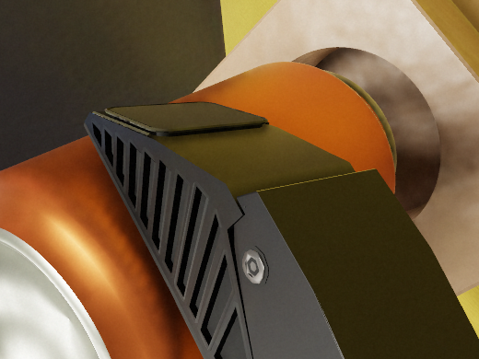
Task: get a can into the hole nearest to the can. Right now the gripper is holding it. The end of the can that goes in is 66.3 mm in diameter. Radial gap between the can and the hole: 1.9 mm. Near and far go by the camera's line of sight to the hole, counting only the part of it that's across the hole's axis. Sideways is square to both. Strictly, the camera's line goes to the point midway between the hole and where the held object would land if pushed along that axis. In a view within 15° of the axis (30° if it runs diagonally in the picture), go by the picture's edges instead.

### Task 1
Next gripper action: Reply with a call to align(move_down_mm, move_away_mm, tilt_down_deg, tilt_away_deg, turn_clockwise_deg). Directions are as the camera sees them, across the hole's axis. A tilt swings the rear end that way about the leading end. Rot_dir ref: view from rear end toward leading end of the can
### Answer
align(3.2, -0.8, -4, -7, 0)
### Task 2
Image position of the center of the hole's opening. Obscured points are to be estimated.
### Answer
[339, 147]
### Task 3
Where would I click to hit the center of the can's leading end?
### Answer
[321, 147]
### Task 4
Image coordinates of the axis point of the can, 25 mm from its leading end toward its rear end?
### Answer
[281, 174]
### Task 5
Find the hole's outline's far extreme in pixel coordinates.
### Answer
[267, 185]
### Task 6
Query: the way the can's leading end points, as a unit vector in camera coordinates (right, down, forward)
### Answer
[0.57, -0.33, 0.75]
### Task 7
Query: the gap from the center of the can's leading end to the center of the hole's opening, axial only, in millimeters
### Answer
9.8
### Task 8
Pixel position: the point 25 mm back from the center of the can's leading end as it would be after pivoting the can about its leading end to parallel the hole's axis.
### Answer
[285, 165]
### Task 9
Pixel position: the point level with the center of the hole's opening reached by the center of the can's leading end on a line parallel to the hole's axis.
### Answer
[333, 140]
